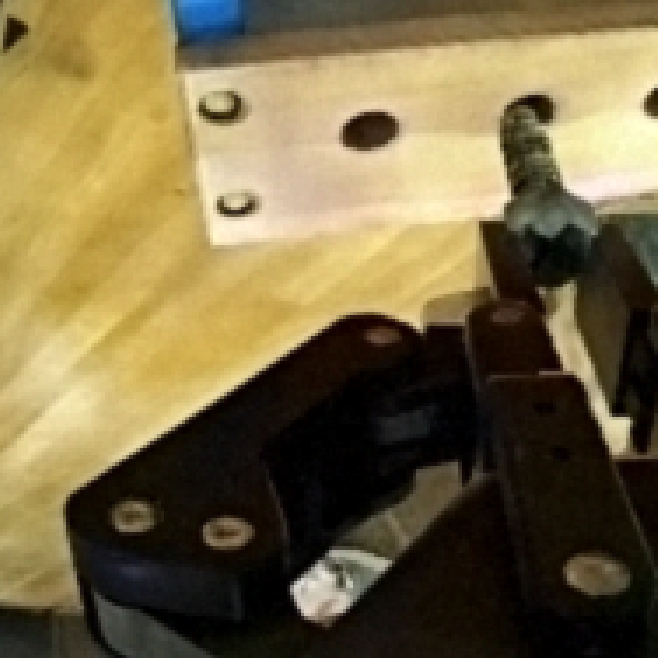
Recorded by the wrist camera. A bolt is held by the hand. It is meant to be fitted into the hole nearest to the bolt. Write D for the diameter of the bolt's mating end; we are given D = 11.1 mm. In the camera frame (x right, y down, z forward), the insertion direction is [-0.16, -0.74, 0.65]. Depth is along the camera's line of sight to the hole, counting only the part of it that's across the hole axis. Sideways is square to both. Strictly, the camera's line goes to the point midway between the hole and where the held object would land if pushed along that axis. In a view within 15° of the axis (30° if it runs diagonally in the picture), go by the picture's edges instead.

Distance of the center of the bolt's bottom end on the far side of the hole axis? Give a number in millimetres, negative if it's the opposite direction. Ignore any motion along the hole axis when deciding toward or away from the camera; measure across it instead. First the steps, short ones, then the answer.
Leading end at [519, 119], hole at [528, 114]
Gap along the axis ≈ 7.8 mm
Pushed straight in, it lands at [510, 95]
Its miss has a component of 24.3 px closer to the camera
Scale that way ≈ 2.52 px/mm
Offset = 24.3 / 2.52 = 9.6 mm
=> -9.6
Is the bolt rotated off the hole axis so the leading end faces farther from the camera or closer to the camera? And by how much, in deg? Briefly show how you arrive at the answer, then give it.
If it were straight, the bolt would be seen about 52° from end-on
It's seen about 31° from end-on
Its rear end leans 52 - 31 = 21° closer to the camera, so its leading end points farther from the camera
=> 21° farther
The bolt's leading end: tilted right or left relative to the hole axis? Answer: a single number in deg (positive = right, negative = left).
+3
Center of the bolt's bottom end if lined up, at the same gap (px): [537, 137]
